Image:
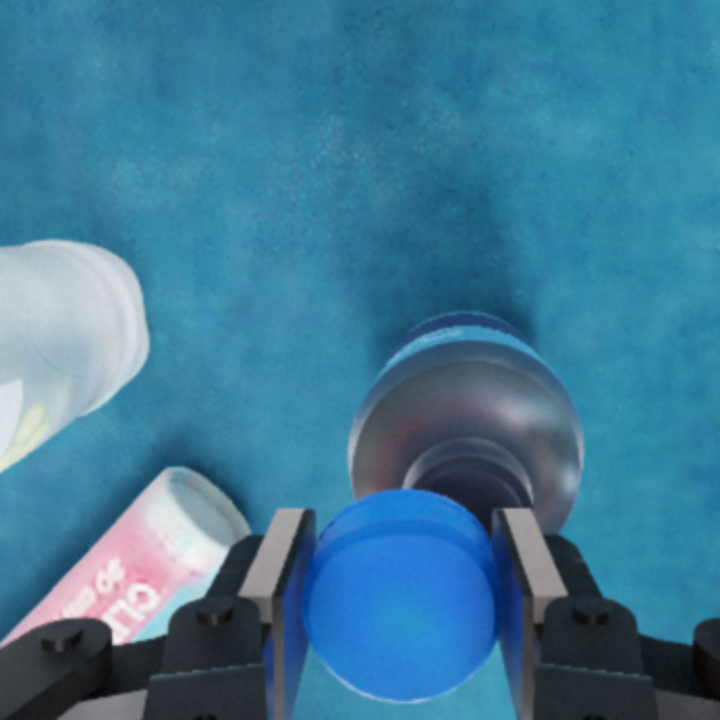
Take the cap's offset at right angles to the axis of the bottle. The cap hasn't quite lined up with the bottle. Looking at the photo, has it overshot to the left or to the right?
It has overshot to the left.
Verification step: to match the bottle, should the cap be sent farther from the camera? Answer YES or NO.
NO
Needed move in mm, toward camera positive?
2 mm
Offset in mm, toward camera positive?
-2 mm
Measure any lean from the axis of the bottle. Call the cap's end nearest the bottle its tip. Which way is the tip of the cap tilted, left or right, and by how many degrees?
Left, 3 degrees
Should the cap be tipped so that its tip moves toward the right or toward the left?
Its tip should move toward the right.
